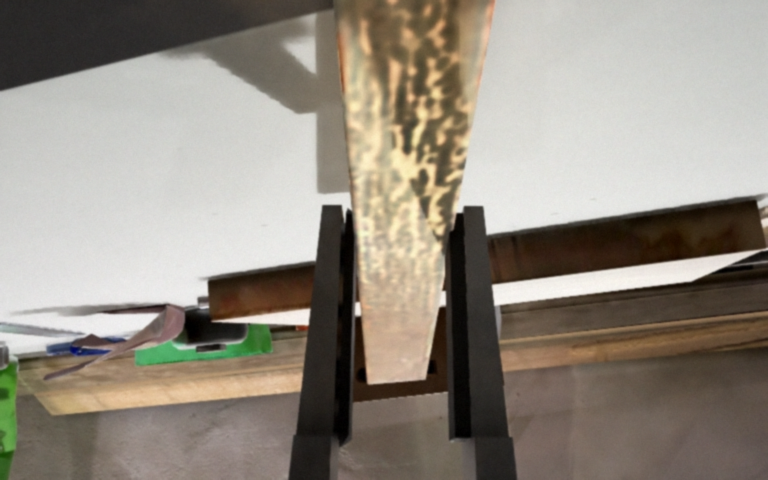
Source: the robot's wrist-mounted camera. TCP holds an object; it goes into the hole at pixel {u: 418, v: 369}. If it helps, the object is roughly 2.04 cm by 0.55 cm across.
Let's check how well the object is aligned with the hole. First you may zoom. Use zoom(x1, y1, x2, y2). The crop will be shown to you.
zoom(290, 260, 490, 460)
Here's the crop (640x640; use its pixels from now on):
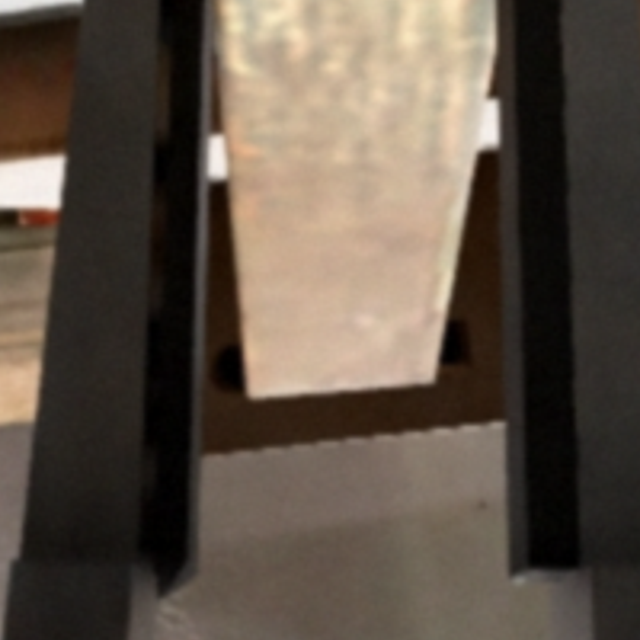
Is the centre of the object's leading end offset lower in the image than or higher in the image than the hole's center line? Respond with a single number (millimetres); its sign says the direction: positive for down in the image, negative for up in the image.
-4.0
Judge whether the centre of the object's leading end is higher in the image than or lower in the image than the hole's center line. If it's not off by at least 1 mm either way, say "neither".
Higher
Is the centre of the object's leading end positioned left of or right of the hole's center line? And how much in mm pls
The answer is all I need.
17.1 mm left
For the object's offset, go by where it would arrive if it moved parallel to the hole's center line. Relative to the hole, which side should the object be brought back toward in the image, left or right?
Right
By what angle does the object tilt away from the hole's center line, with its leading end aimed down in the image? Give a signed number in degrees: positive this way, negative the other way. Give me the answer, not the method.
+19
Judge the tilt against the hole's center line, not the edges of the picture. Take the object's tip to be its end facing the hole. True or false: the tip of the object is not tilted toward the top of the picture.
True
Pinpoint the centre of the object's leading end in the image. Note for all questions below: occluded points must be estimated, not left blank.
x=338, y=367
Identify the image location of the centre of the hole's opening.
x=411, y=350
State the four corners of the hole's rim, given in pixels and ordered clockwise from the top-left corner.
x=350, y=332, x=466, y=318, x=473, y=368, x=355, y=381
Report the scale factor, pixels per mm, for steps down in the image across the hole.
4.7
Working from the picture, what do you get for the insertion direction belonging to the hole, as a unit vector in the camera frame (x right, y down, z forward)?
[0.01, 0.17, 0.99]
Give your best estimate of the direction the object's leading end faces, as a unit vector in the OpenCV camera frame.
[0.00, 0.48, 0.88]
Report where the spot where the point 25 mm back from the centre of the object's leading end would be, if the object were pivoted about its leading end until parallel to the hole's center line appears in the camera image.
x=340, y=376
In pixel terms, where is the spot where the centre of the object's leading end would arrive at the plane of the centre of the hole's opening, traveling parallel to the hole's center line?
x=332, y=331
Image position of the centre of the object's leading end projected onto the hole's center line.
x=496, y=405
